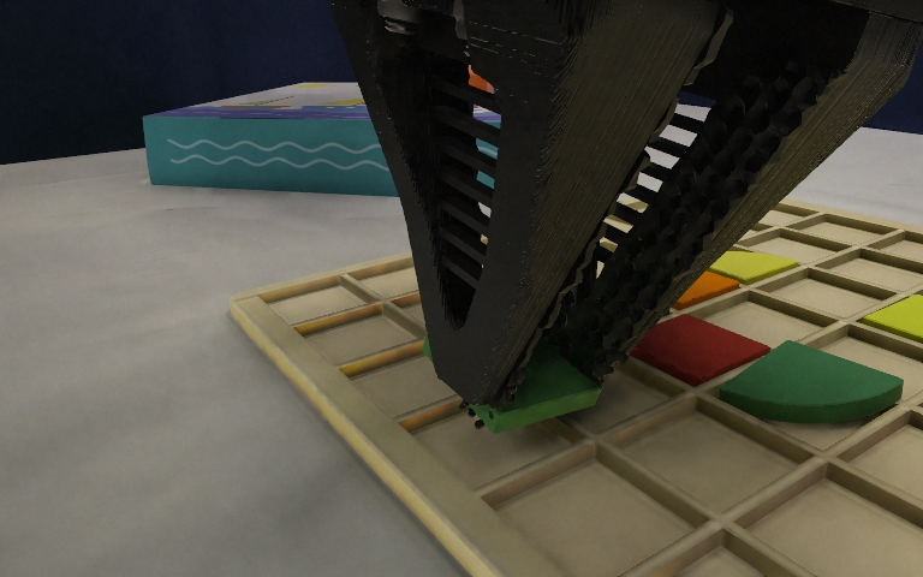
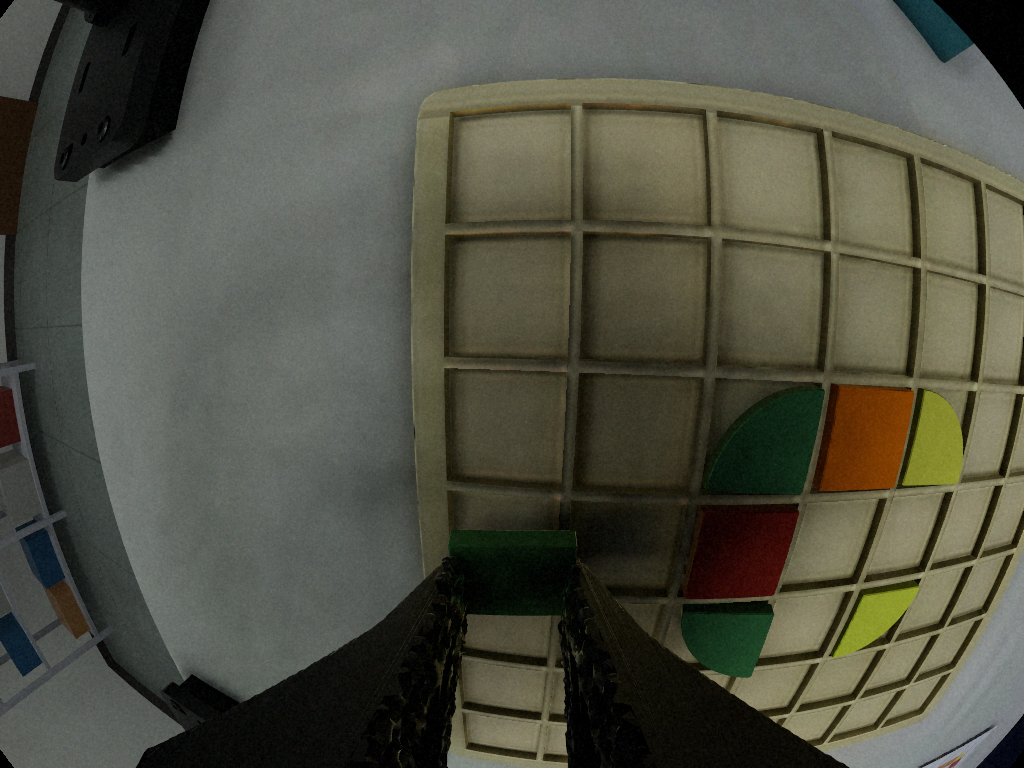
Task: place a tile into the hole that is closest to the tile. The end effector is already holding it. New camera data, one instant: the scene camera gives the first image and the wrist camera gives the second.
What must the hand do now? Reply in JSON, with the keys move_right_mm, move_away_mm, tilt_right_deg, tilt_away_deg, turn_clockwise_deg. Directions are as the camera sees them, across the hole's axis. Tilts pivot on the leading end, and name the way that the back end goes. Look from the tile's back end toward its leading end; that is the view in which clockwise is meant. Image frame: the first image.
{"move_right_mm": -3.9, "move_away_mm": -3.1, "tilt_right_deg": -16, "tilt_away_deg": 8, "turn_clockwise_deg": 1}
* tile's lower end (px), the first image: [507, 377]
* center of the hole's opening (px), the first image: [489, 429]
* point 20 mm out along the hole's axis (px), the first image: [486, 340]
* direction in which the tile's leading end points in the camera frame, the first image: [-0.23, 0.84, 0.49]
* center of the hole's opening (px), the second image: [501, 544]
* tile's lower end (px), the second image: [514, 568]
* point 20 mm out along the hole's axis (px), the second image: [482, 592]
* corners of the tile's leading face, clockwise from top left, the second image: [450, 528], [575, 528], [568, 600], [463, 598]
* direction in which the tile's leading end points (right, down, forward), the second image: [0.04, -0.45, 0.89]
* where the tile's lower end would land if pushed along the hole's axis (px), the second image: [521, 545]
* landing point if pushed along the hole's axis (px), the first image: [508, 421]
